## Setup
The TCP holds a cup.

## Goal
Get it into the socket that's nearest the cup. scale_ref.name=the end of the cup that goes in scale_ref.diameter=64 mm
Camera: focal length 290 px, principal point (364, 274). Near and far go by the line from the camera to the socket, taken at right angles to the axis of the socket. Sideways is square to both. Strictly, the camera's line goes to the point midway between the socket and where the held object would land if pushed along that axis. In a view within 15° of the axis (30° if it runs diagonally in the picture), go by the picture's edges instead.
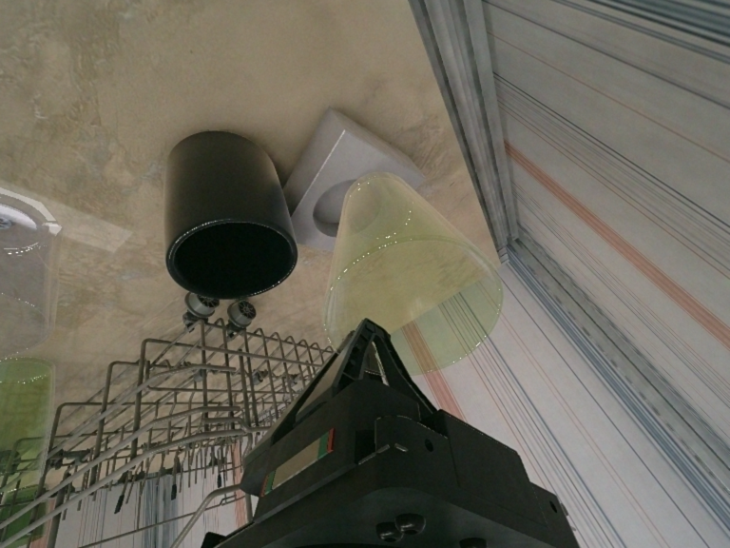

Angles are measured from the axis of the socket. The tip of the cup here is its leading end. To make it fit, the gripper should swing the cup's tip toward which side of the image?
Left

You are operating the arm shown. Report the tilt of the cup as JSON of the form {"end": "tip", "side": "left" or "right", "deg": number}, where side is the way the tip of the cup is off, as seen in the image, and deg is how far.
{"end": "tip", "side": "right", "deg": 6}

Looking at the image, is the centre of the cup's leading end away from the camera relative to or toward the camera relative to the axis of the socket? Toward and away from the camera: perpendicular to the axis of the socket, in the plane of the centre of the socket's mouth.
toward

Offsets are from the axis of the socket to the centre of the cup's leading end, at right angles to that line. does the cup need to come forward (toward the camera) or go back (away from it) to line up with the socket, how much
back, 7.0 mm

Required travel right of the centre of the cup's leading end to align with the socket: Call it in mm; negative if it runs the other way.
-24.8

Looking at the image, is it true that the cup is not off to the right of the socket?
No

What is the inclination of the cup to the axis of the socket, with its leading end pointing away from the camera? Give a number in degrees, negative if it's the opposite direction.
+26

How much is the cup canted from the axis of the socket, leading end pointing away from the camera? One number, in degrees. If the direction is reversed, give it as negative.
+26
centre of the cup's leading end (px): (378, 208)
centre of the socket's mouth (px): (348, 210)
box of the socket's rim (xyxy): [312, 179, 381, 237]
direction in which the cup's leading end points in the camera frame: [-0.07, -0.54, 0.84]
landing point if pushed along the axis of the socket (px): (369, 192)
